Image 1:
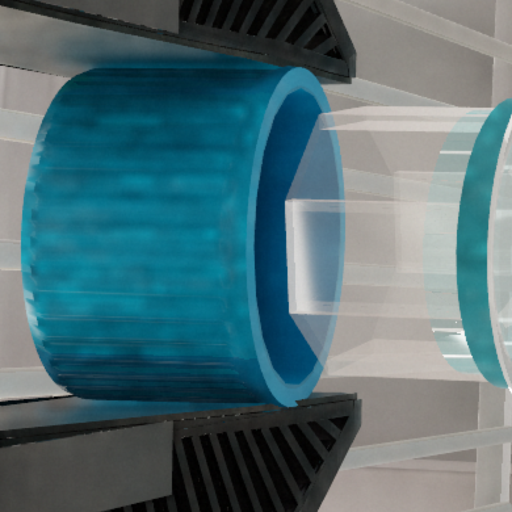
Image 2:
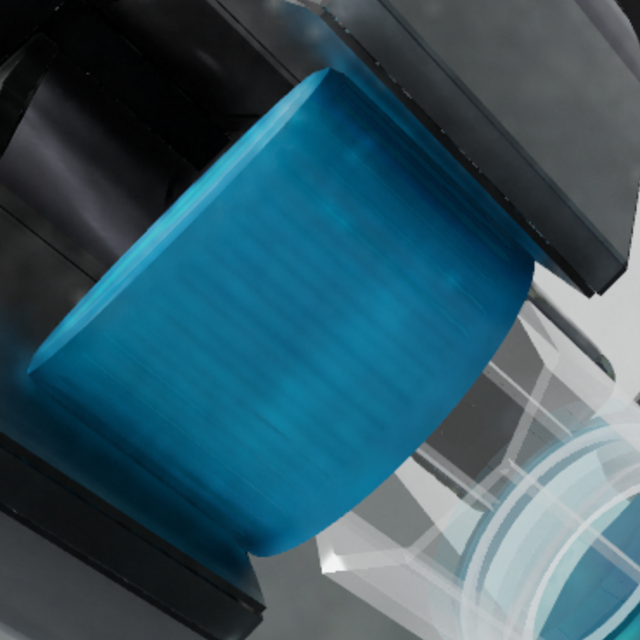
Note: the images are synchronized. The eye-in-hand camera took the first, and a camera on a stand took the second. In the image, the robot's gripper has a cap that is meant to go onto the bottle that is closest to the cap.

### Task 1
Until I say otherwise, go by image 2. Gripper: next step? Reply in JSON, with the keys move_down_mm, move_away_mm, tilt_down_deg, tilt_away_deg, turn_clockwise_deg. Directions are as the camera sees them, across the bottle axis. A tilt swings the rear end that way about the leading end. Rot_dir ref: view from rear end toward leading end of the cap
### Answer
{"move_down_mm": 0.4, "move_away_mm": -3.5, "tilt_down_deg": 2, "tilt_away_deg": -11, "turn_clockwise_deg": 0}
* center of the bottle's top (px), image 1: (347, 238)
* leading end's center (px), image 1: (301, 237)
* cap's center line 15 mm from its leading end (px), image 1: (140, 235)
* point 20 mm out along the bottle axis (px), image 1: (153, 233)
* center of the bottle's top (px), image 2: (428, 431)
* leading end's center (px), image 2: (390, 393)
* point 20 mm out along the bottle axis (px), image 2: (221, 264)
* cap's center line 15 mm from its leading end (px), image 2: (237, 260)
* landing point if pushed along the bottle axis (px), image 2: (416, 414)
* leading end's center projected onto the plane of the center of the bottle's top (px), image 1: (330, 238)
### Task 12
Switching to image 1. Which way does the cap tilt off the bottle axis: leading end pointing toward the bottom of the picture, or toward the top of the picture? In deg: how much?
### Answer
1° up
